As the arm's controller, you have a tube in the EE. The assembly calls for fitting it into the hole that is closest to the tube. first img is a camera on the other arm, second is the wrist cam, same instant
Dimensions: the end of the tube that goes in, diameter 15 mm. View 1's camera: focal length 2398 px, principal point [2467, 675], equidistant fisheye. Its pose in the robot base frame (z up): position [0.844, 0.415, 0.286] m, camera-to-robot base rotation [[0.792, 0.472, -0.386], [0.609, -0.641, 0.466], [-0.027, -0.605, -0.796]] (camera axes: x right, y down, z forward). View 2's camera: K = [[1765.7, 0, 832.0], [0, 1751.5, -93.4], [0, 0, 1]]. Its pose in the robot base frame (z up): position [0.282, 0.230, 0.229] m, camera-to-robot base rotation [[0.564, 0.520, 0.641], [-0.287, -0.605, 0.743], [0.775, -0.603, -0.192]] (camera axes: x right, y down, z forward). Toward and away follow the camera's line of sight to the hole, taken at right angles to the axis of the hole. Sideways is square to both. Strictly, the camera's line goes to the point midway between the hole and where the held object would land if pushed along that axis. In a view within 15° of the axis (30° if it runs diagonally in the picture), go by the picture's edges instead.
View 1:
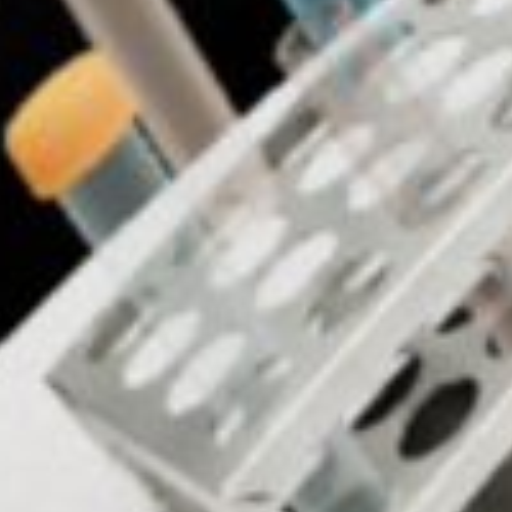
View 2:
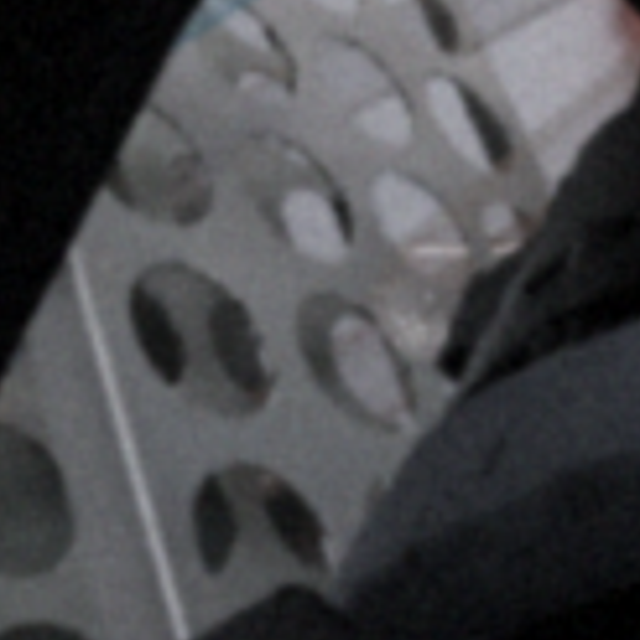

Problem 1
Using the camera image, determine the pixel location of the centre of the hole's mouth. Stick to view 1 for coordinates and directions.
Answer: [248, 249]
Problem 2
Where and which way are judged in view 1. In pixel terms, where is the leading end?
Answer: [260, 230]
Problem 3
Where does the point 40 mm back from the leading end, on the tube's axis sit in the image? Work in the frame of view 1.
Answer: [146, 50]
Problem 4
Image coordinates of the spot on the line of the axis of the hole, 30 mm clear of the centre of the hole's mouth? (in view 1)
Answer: [158, 121]
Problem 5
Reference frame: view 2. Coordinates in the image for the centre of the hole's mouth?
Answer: [359, 362]
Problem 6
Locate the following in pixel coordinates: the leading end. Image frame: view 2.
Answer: [393, 332]
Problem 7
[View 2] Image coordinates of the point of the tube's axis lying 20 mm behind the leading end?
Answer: [519, 230]
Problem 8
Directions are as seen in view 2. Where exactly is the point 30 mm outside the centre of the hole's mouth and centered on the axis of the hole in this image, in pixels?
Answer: [557, 212]
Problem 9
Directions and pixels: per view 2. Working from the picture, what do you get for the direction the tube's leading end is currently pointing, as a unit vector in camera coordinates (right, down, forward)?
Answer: [-0.76, 0.63, 0.18]
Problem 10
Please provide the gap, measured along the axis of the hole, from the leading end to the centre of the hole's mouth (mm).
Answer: 2.4 mm
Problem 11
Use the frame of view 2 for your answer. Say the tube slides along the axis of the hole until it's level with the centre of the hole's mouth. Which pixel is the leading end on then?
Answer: [377, 344]
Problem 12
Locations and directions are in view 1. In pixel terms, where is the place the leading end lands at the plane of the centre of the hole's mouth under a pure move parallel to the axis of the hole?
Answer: [268, 240]
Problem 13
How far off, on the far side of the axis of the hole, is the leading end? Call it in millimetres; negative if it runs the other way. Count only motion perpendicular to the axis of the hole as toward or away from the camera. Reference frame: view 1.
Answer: -3.9
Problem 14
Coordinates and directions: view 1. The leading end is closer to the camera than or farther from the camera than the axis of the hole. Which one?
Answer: Closer
